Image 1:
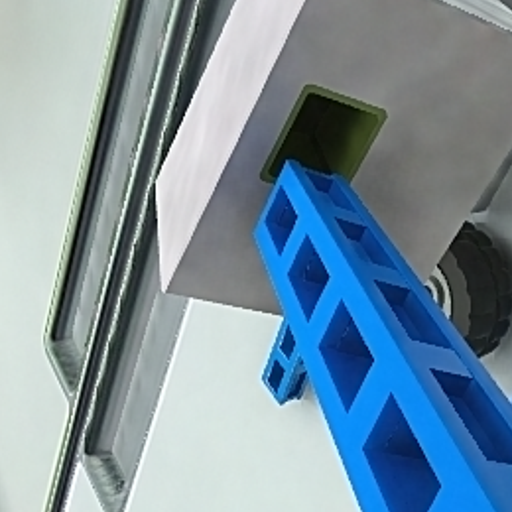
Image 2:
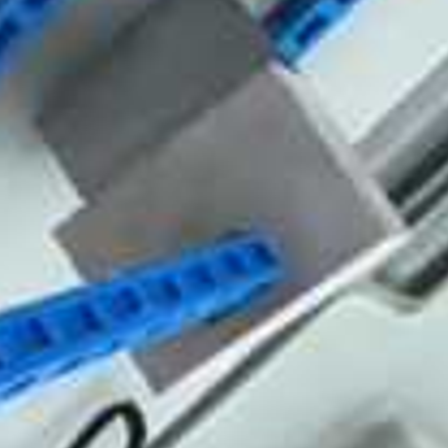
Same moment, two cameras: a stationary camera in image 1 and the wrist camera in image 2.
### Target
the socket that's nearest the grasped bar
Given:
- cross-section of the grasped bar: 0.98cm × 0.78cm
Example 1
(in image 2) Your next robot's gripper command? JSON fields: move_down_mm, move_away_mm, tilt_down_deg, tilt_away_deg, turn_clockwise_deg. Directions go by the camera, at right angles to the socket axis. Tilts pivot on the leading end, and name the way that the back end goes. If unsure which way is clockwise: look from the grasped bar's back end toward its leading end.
{"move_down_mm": 1.8, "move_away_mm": 5.8, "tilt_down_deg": -7, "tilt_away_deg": -7, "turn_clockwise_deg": -1}
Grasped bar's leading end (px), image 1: [299, 205]
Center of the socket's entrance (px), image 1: [323, 145]
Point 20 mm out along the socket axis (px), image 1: [371, 252]
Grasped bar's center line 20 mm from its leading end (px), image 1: [351, 300]
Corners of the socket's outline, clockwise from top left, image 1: [308, 91], [381, 116], [337, 195], [266, 174]
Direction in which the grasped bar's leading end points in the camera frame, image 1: [-0.28, -0.32, 0.90]
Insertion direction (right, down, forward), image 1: [-0.24, -0.48, 0.84]
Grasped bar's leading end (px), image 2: [248, 264]
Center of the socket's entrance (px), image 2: [222, 277]
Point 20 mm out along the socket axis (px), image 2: [185, 280]
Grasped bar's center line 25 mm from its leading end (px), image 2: [184, 289]
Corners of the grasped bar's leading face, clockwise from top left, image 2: [212, 261], [258, 227], [285, 268], [238, 301]
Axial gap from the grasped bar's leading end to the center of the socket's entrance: 4.8 mm
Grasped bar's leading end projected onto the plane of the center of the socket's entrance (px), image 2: [256, 264]
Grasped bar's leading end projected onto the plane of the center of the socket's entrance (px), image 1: [291, 182]

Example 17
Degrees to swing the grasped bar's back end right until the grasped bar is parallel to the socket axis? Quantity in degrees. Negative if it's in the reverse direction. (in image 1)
-5

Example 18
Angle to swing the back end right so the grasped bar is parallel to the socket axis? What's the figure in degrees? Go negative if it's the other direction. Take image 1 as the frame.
-5
